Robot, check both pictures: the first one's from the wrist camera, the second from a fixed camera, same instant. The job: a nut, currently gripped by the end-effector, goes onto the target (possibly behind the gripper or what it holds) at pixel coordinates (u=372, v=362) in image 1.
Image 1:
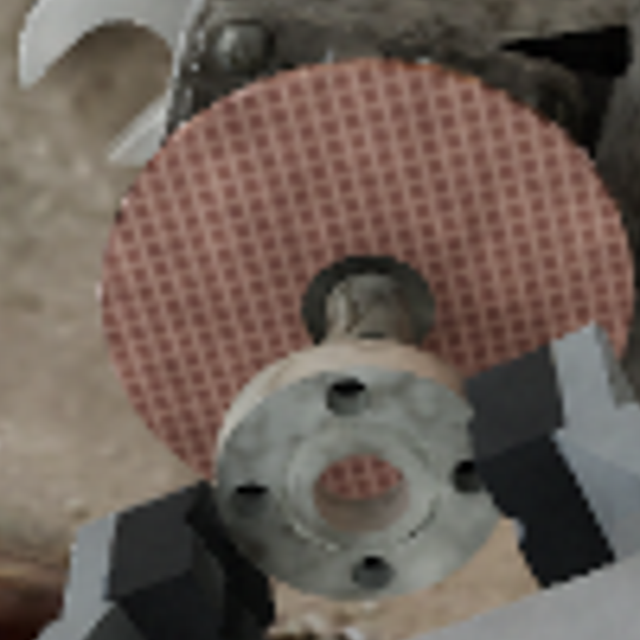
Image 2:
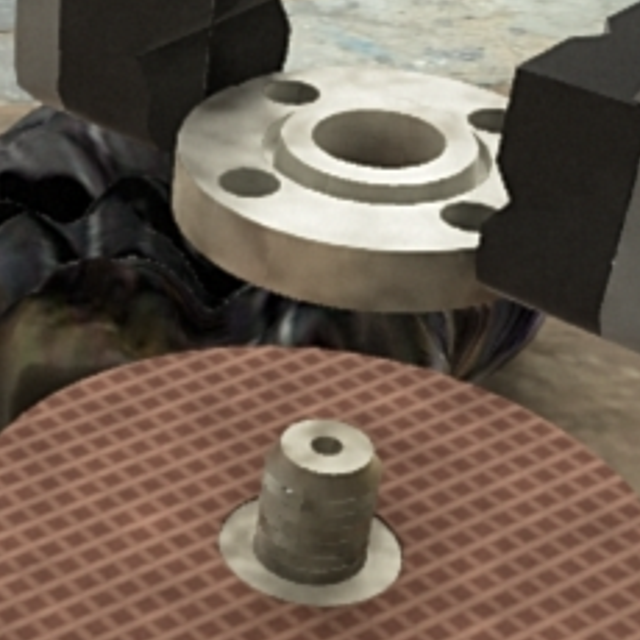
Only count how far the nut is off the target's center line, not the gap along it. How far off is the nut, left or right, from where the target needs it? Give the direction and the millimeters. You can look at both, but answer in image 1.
2.0 mm left
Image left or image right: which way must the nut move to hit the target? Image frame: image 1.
Image right
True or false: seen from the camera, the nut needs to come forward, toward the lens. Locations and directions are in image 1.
False
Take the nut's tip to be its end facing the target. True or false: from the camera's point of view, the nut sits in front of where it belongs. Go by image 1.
True
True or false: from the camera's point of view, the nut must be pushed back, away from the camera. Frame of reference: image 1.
True
